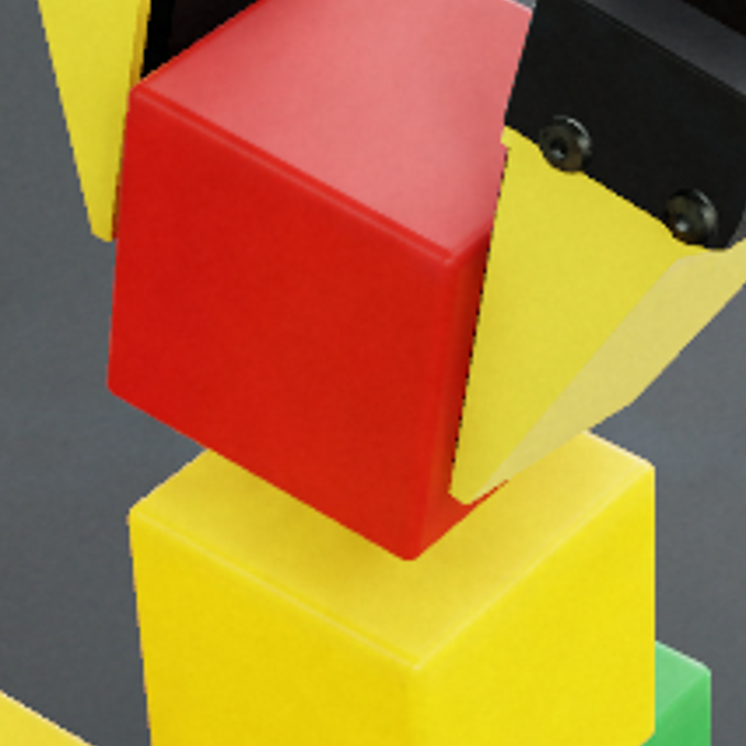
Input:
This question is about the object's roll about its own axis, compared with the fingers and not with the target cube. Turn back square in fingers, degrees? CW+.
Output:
+2°
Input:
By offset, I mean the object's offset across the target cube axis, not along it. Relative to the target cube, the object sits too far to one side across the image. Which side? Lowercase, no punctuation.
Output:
left
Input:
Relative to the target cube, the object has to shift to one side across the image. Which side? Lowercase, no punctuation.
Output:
right
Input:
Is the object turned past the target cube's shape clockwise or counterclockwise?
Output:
counterclockwise
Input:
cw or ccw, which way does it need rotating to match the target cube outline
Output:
cw
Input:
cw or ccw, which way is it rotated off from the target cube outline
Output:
ccw
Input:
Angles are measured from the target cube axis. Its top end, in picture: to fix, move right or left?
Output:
left
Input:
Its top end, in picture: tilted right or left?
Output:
right
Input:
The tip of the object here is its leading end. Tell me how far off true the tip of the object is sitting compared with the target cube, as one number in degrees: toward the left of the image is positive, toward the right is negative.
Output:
8°
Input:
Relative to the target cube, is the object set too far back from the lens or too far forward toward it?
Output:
Too far back from the lens, 5 mm.
